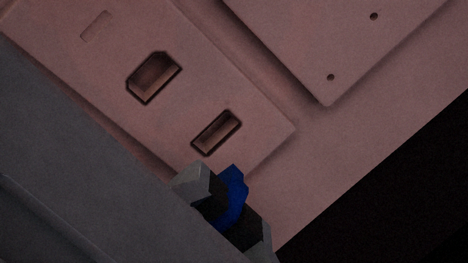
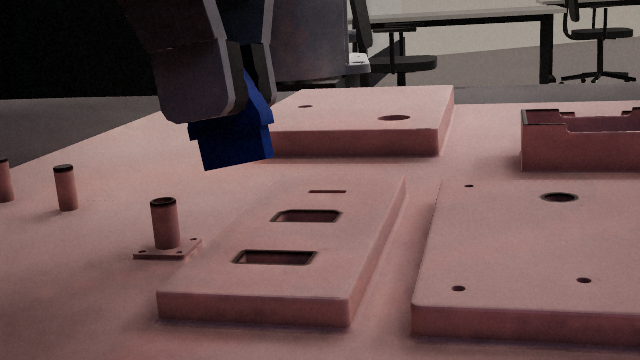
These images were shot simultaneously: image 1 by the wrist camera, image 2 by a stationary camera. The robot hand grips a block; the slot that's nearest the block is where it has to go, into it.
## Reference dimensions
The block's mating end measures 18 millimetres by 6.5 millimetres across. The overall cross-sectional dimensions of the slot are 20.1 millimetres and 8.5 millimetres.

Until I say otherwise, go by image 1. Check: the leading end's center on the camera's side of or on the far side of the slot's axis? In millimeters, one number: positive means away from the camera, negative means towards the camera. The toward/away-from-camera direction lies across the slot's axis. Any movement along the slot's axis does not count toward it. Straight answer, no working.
+6.0
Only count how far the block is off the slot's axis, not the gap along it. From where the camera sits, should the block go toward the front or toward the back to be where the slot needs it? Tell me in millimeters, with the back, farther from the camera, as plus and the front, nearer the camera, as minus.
-6.0 mm
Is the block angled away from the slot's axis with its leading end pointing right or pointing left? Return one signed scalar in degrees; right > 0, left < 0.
+13
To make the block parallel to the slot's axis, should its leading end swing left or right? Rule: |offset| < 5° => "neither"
Left
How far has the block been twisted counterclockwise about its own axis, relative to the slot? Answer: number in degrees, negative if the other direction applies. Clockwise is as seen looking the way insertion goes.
-2
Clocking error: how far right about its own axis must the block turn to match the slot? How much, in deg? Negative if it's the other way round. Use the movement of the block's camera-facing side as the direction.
-2
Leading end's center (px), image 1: (221, 181)
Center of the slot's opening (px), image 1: (216, 133)
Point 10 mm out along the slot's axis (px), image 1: (219, 144)
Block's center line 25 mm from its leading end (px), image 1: (217, 221)
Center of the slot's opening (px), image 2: (274, 257)
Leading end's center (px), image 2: (239, 163)
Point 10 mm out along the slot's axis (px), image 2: (271, 222)
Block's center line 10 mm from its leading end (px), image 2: (231, 126)
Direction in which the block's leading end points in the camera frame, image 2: [0.21, 0.97, 0.09]
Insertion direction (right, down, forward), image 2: [0.06, 0.97, 0.25]
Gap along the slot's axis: 27.4 mm
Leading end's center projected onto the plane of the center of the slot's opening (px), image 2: (248, 260)
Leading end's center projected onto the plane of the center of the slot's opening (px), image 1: (210, 148)
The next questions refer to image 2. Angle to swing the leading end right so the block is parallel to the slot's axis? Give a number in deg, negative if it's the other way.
-7
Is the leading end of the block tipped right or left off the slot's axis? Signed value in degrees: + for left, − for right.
-7
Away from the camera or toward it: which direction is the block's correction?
Away from the camera.
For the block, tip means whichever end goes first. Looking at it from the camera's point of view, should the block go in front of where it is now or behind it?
behind
